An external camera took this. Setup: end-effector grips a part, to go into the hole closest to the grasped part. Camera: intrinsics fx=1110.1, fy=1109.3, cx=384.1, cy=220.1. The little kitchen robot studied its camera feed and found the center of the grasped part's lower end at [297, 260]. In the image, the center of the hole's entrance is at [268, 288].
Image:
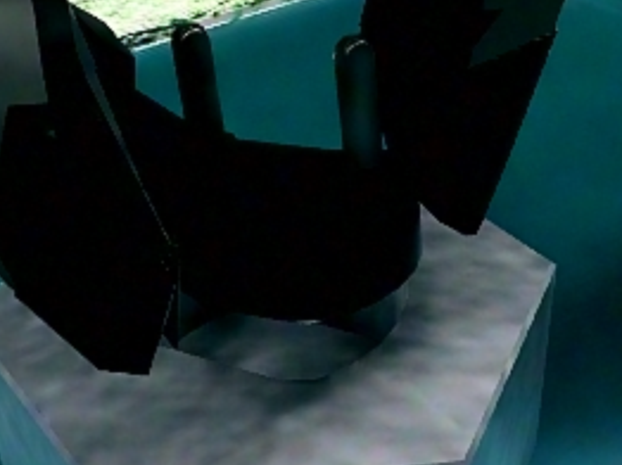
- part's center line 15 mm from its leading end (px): [282, 143]
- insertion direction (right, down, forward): [0.00, 0.82, 0.58]
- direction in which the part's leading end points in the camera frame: [0.07, 0.86, 0.50]
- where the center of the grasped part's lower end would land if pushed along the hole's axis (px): [300, 302]
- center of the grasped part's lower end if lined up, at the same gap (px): [264, 246]
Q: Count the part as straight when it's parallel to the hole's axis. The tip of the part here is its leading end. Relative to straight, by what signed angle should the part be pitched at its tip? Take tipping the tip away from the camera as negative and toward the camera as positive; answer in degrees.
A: -6°
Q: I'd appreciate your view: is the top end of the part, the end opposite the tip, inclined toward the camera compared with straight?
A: No
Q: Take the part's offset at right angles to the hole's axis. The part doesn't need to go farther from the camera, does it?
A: Yes, it does.
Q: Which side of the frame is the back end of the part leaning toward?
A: Left
